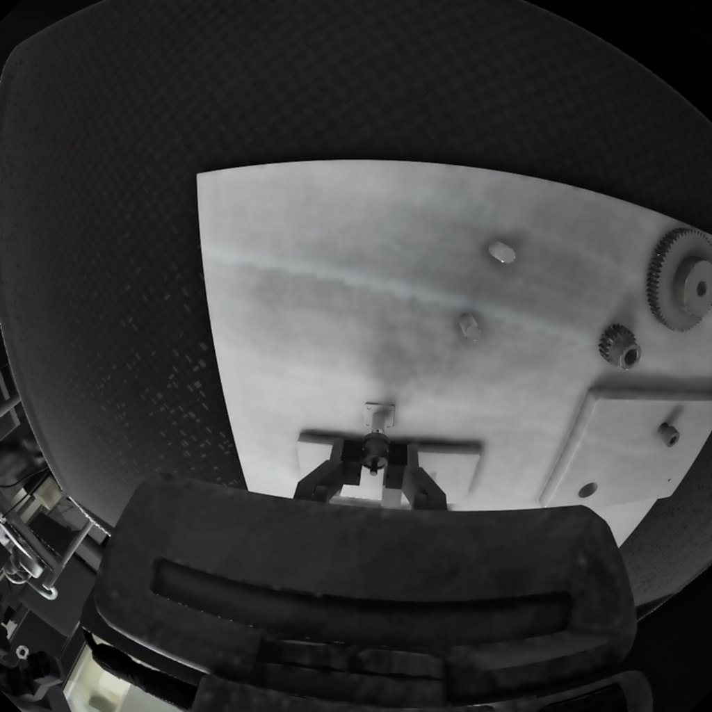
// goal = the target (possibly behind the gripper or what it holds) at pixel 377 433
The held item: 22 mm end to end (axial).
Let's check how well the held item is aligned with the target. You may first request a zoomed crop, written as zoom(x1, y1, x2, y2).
zoom(320, 390, 420, 490)
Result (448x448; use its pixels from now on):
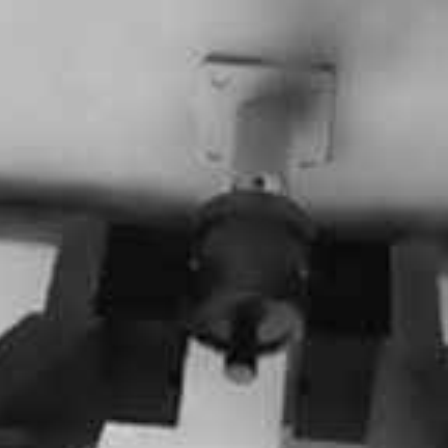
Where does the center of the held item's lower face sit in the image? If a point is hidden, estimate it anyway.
[252, 228]
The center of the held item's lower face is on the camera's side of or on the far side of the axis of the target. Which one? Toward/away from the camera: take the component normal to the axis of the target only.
Camera's side
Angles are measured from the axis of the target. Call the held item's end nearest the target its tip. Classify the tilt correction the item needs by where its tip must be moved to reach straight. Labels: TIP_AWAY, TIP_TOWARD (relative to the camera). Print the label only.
TIP_AWAY
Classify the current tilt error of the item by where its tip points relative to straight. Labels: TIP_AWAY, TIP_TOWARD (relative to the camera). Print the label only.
TIP_TOWARD
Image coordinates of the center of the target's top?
[256, 192]
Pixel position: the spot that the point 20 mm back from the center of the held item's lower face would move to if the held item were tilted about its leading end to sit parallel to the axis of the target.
[239, 347]
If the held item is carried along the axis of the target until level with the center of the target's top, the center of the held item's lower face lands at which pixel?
[258, 178]
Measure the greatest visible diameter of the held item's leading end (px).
125 px
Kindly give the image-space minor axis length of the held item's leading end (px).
82 px
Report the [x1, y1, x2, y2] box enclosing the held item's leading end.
[190, 186, 315, 268]
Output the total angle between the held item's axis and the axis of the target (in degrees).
7.2°
